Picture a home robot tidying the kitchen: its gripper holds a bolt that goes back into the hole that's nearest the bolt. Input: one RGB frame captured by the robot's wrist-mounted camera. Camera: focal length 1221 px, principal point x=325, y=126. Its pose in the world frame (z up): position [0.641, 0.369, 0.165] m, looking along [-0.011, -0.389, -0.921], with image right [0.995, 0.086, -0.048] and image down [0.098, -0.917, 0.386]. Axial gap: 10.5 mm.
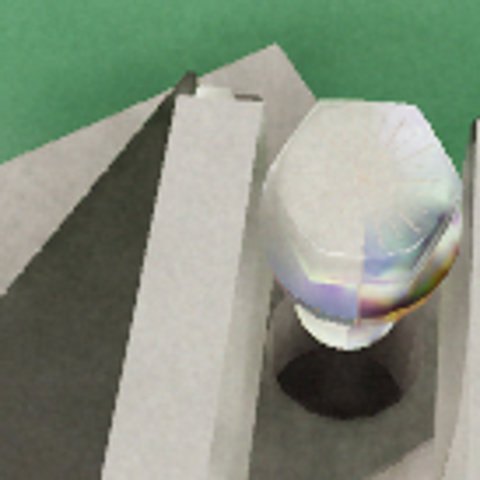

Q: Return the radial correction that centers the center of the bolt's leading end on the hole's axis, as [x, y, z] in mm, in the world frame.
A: [0.4, 0.1, -0.2]
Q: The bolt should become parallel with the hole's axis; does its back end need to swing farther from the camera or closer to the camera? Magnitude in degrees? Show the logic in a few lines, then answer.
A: Leading end at x=347, y=298
30 mm back along its center line: x=364, y=181
If it were straight, that would be at x=373, y=114
The difference has a component of 64.5 px closer to the camera
At about 12.08 px/mm, that's 64.5 / 12.08 = 5.3 mm
Its back end leans asin(5.3 / 30) = 10° that way, so its leading end points farther from the camera
Answer: Farther, 10°
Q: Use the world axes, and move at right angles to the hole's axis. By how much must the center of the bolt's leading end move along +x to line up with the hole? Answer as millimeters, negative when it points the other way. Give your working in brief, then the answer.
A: Move right ≈ 0.4 mm, along [1.00, -0.03, 0.04]
Move farther from the camera ≈ 0.3 mm, along [0.05, 0.55, -0.83]
x: 0.4 × 1.0 + 0.3 × 0.05 = 0.4 mm
Answer: 0.4
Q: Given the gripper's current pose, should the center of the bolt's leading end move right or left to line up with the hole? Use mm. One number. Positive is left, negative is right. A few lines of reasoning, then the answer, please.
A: Leading end at x=347, y=298, hole at x=345, y=343
Gap along the axis ≈ 10.5 mm
Pushed straight in, it lands at x=341, y=345
Its miss has a component of 3.7 px left
Scale that way ≈ 10.19 px/mm
Offset = 3.7 / 10.19 = 0.4 mm
Answer: -0.4
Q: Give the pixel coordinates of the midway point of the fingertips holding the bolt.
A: x=361, y=223
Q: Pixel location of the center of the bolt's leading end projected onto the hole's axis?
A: x=352, y=296
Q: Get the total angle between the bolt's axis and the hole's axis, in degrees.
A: 10°
